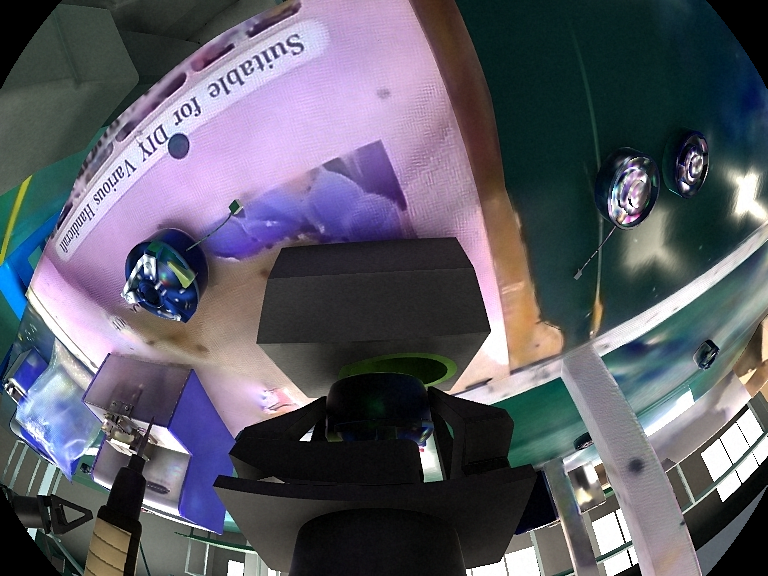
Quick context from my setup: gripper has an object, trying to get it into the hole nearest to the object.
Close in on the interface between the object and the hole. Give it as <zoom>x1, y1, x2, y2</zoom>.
<zoom>250, 250, 550, 550</zoom>
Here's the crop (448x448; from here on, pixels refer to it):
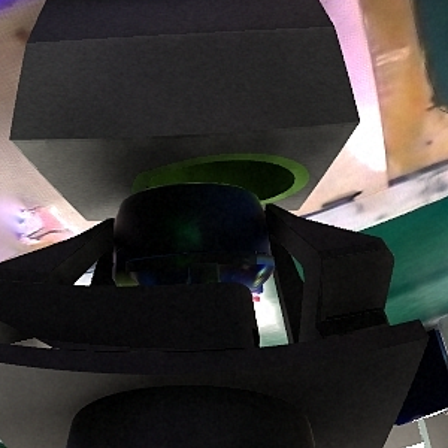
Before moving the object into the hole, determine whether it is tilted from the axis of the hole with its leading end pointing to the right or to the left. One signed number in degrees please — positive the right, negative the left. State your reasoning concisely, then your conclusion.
Leading end at (189, 201)
30 mm back along its center line: (193, 272)
If it were straight, that would be at (193, 272)
The difference has a component of 0.1 px to the right
At about 2.55 px/mm, that's 0.1 / 2.55 = 0.0 mm
Its tail end leans asin(0.0 / 30) = 0° that way
=> 0
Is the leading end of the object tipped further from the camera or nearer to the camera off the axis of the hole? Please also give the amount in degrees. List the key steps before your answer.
If it were straight, the object would be seen about 74° from end-on
It's seen about 74° from end-on
Its tail end leans 74 - 74 = 0°
=> 0°
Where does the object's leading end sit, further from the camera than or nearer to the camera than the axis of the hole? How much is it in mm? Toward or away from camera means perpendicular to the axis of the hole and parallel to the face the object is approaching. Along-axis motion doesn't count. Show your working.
Leading end at (189, 201), hole at (221, 188)
Gap along the axis ≈ 7.3 mm
Pushed straight in, it lands at (188, 184)
Its miss has a component of 5.5 px nearer to the camera
Scale that way ≈ 0.71 px/mm
Offset = 5.5 / 0.71 = 7.7 mm
=> Nearer, 7.7 mm
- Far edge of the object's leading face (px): (192, 216)
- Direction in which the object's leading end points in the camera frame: [-0.06, -0.83, 0.56]
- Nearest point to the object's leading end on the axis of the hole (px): (222, 204)
